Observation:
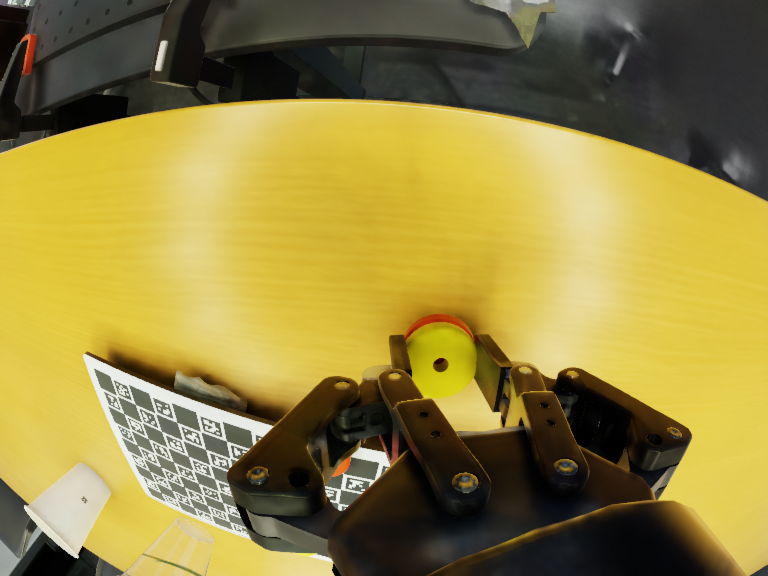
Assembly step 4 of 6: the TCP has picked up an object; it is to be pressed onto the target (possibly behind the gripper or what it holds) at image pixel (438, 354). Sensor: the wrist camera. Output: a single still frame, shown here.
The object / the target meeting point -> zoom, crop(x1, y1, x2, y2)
crop(370, 290, 510, 430)
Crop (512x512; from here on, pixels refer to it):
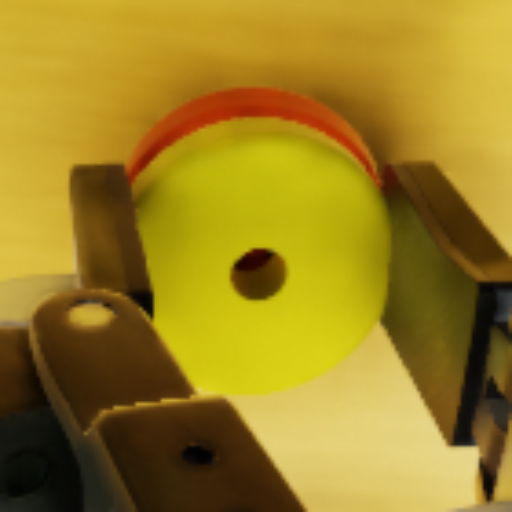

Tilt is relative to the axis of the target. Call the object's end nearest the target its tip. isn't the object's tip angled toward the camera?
no

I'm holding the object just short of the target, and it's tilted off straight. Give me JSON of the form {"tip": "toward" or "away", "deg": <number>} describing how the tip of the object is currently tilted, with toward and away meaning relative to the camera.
{"tip": "away", "deg": 7}

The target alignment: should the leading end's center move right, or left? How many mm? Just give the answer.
1 mm right

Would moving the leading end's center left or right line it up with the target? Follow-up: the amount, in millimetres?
1 mm right

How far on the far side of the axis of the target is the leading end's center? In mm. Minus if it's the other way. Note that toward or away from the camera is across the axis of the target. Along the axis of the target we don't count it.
0

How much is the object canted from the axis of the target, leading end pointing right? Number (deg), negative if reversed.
-8

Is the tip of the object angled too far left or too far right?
Too far left
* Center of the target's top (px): (251, 234)
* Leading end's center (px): (247, 246)
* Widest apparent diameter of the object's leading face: 278 px
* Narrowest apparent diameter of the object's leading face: 248 px
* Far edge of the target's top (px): (258, 345)
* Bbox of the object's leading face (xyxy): [108, 115, 382, 367]
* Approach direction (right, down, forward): [0.10, -0.34, 0.93]
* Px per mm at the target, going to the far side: 6.2
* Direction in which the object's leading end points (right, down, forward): [-0.02, -0.22, 0.98]
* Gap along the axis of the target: 3 mm
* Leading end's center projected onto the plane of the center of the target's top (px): (246, 234)
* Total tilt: 10°
